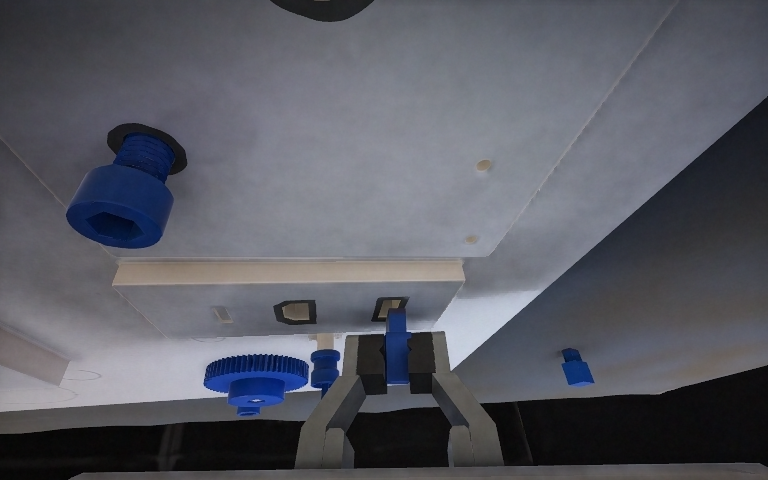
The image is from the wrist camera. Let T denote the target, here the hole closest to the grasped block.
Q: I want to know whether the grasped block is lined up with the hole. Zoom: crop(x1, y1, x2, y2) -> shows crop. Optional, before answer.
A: crop(340, 290, 460, 410)
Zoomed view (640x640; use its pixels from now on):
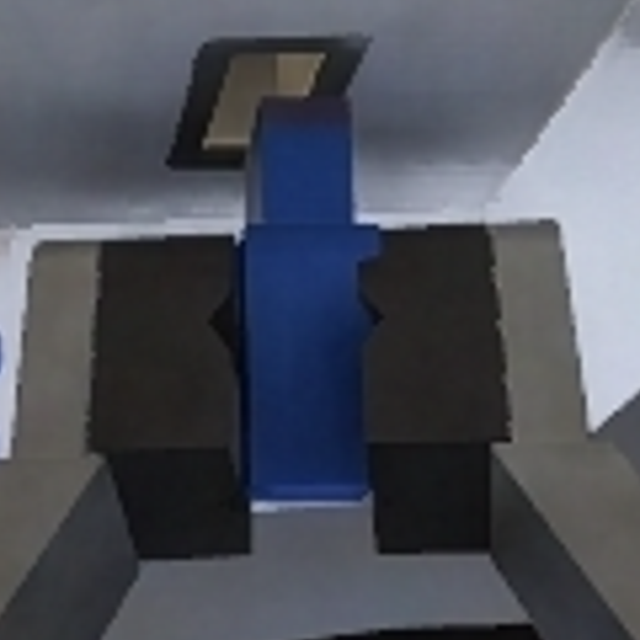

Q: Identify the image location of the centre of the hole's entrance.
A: (261,107)

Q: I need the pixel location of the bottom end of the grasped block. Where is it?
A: (293,134)

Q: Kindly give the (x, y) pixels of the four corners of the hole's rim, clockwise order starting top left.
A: (231,54), (333,51), (288,154), (197,157)

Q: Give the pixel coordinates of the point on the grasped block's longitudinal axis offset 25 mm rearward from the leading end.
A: (305,480)

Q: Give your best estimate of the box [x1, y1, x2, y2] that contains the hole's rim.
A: [197, 51, 333, 157]

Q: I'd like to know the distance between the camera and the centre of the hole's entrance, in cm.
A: 14.3 cm

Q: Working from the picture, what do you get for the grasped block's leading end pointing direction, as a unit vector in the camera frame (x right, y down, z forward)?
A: [-0.02, -0.87, 0.49]

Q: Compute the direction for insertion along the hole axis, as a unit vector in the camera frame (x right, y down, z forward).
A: [-0.09, -0.82, 0.57]

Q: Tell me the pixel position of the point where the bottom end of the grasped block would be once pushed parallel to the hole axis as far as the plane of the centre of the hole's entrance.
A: (291,115)

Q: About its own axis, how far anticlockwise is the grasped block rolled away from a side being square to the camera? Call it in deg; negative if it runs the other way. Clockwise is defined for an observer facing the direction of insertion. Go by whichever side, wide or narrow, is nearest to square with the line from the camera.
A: -6

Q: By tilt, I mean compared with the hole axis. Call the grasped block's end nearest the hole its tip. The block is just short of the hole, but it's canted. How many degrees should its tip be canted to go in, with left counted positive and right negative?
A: +4°

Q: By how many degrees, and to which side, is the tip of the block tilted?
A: 4° to the right

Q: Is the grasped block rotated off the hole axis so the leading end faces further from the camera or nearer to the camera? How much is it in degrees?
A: nearer, 5°

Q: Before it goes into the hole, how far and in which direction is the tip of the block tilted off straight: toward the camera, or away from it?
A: 5° toward the camera

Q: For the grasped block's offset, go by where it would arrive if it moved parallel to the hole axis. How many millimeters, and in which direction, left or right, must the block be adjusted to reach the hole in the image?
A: 2.2 mm, left

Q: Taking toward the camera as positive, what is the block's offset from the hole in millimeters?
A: -2.3 mm
